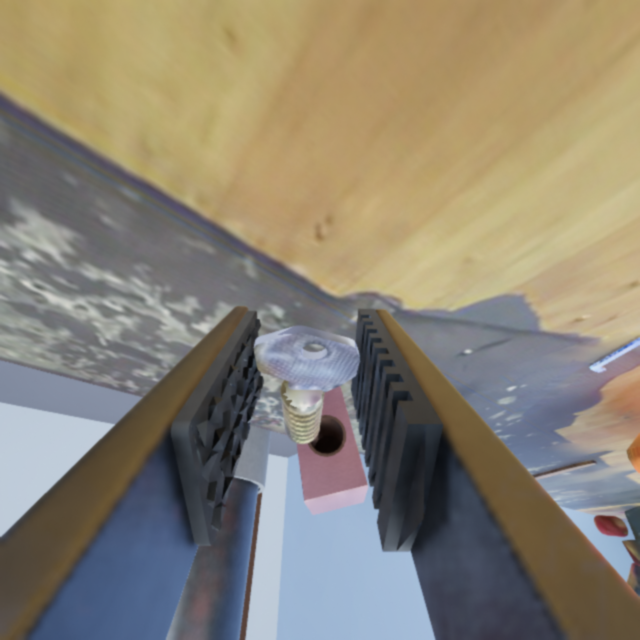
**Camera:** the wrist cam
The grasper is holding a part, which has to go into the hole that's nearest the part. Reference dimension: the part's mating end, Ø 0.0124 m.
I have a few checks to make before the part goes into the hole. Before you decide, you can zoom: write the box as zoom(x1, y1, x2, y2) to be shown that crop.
zoom(220, 320, 430, 530)
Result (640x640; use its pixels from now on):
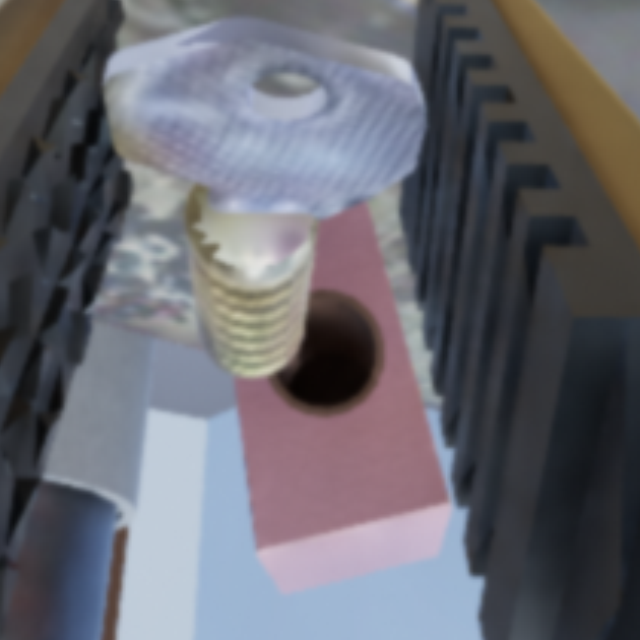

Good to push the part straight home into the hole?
No. Swing the part's back end 7 deg left and 2 deg to the far side, pivoting on its leading end. Move the part 8.6 mm right and 7.0 mm to the far side. Then push it straight in.
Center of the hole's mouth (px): [323, 350]
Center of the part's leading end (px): [251, 325]
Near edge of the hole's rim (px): [337, 405]
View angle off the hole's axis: 19 deg
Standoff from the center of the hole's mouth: 33.6 mm
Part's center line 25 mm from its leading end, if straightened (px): [219, 224]
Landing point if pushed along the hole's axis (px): [278, 413]
